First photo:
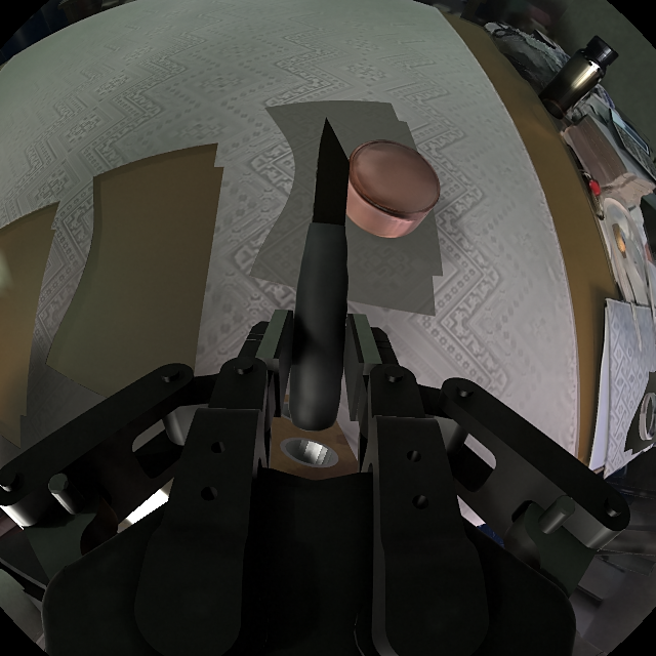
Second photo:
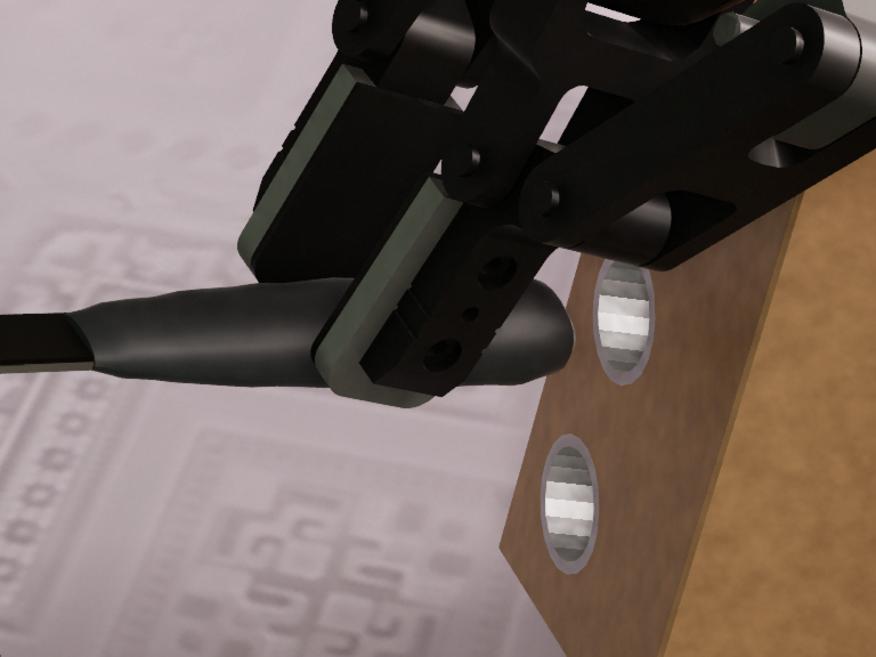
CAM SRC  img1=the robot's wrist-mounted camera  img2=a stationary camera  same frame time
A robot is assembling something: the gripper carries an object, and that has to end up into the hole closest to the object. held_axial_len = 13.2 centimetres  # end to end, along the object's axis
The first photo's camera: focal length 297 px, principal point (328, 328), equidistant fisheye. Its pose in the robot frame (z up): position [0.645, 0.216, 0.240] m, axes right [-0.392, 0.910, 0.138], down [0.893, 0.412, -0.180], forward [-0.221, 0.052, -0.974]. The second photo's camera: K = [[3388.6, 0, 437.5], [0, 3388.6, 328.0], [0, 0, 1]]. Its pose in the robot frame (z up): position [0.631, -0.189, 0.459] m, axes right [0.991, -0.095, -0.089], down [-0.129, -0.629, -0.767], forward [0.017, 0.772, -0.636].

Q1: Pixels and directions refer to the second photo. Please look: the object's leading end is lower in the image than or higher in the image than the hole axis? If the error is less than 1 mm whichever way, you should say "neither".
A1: Lower

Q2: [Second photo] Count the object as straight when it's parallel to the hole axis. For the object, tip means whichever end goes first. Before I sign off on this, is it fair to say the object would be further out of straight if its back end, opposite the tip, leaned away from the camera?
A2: No

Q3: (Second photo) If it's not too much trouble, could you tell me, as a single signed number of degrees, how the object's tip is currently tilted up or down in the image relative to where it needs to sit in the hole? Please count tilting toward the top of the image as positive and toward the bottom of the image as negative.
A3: +7°

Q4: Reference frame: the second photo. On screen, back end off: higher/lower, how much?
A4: Lower, 7°

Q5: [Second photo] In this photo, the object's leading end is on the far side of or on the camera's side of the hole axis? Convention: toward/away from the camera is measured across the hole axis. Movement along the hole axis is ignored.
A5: Camera's side

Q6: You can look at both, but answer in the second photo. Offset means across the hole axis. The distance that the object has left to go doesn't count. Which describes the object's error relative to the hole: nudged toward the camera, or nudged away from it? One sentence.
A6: It's nudged toward the camera.
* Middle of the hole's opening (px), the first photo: (309, 451)
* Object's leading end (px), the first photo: (311, 427)
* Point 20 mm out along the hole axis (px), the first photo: (323, 416)
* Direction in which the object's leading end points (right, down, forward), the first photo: [-0.10, 0.97, 0.21]
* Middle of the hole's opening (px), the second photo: (623, 314)
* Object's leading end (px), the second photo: (558, 326)
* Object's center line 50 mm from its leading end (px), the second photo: (287, 332)
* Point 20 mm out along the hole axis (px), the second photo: (510, 300)
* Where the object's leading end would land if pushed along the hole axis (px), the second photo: (622, 334)
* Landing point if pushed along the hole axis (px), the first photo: (304, 447)

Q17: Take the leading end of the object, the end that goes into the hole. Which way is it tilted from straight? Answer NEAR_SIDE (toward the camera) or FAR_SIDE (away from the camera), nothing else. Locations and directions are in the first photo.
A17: FAR_SIDE

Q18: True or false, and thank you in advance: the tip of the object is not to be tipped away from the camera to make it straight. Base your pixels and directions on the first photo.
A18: True
